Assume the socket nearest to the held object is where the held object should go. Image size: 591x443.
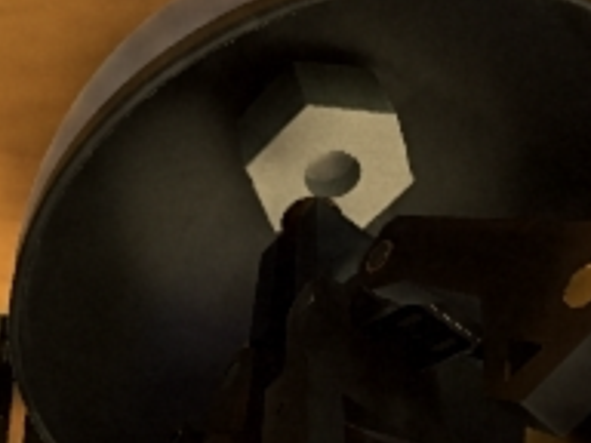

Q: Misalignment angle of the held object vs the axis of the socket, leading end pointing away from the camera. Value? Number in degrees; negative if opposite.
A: 0
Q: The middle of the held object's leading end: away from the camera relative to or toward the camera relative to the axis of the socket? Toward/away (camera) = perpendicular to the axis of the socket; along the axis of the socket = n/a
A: toward
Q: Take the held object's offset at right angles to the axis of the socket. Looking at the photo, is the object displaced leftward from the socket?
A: Yes
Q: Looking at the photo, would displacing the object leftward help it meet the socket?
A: No
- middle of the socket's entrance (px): [332, 175]
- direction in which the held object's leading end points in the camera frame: [-0.18, -0.59, 0.79]
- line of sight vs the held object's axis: 41 deg
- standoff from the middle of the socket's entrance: 22.7 mm
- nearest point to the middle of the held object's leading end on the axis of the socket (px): [351, 228]
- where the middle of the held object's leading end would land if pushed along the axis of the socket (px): [295, 165]
